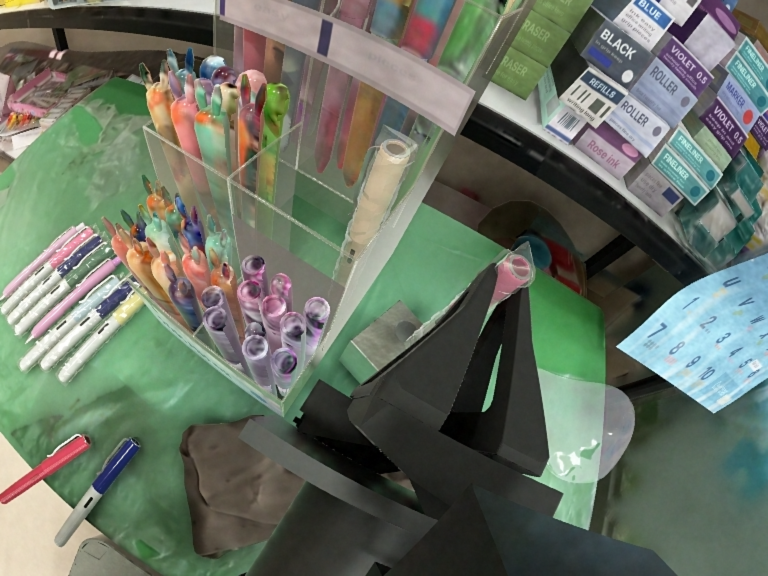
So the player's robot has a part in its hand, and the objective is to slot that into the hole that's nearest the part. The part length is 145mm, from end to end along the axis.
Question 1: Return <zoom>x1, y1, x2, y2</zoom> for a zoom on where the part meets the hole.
<zoom>370, 290, 470, 390</zoom>
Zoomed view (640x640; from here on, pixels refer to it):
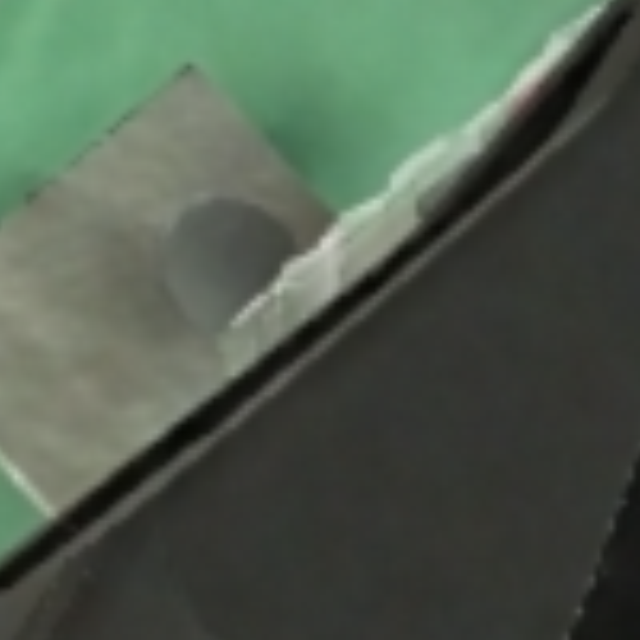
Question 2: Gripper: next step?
Tilt the part's rear end 3° right and 4° up in the image, pivoting on its leading end. Move the part 5.8 mm left and 11.0 mm up in the image. Then push it straight in.
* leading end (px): (285,358)
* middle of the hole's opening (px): (234,267)
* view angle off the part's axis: 22°
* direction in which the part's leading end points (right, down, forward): [-0.22, 0.37, 0.90]
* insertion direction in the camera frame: [-0.27, 0.43, 0.86]
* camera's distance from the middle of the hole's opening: 25.9 cm
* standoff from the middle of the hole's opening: 0.8 mm
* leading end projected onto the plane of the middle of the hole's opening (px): (283,360)
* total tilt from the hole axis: 5°
